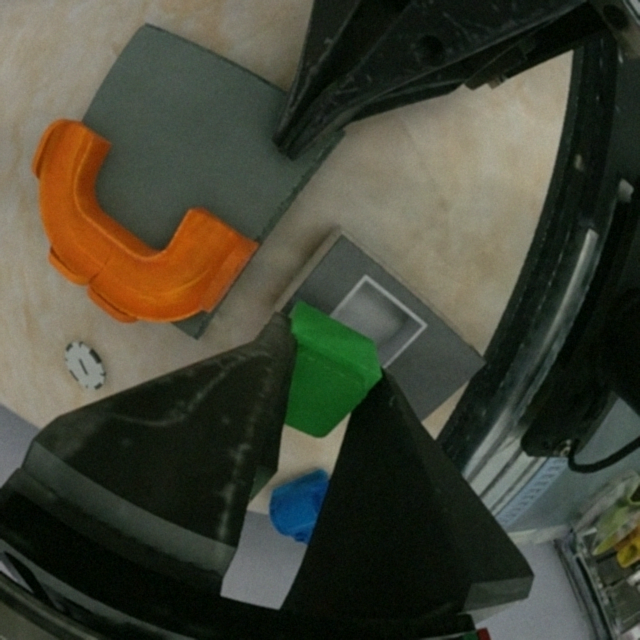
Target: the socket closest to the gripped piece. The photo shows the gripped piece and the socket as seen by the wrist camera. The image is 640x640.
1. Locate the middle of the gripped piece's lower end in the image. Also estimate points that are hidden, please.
x=313, y=353
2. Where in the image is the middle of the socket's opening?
x=368, y=333
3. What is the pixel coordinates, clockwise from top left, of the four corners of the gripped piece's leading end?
x=299, y=297, x=374, y=340, x=324, y=399, x=256, y=364
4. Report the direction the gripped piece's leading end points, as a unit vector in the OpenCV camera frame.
[0.04, -0.47, 0.88]
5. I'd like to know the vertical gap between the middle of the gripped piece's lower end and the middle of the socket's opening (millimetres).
16 mm
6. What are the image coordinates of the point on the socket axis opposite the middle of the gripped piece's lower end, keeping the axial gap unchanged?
x=373, y=353
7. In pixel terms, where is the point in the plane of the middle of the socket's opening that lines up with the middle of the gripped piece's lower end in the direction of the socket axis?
x=315, y=333
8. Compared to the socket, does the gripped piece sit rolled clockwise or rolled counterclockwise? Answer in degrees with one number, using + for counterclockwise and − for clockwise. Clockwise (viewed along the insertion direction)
+6.3
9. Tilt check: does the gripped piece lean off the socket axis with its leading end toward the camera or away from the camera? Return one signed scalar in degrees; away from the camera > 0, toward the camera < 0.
-4.5
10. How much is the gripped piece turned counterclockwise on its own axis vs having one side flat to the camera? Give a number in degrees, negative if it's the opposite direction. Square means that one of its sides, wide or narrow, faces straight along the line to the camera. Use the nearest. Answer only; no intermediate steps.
-25.7
